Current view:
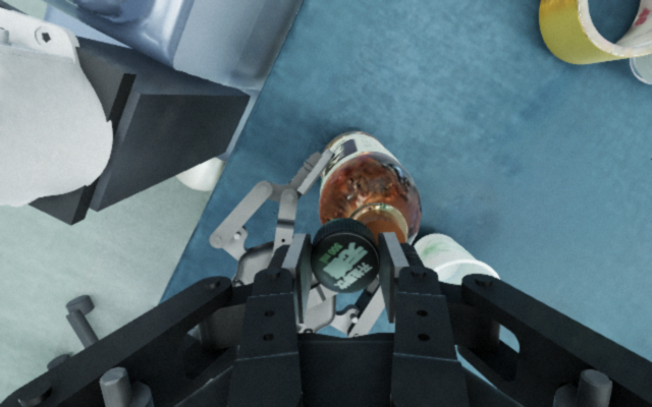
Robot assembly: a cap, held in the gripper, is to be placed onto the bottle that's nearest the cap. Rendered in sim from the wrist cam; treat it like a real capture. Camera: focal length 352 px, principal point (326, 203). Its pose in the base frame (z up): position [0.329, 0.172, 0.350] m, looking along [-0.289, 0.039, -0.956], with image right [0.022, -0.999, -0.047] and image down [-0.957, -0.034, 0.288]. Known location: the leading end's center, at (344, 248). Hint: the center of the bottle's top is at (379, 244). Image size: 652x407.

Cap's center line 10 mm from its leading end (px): (344, 257)
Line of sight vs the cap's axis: 24°
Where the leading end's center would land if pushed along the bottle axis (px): (344, 245)
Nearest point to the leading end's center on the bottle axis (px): (380, 247)
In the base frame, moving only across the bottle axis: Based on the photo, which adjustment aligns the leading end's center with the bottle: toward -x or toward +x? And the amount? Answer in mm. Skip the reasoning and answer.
0.9 mm +x
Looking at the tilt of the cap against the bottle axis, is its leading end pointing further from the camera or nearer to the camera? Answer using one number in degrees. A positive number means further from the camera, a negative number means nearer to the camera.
0
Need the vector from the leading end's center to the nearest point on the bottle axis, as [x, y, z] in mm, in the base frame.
[0.9, -16.9, 0.0]
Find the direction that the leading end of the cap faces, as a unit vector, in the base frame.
[0.00, 0.00, -1.00]
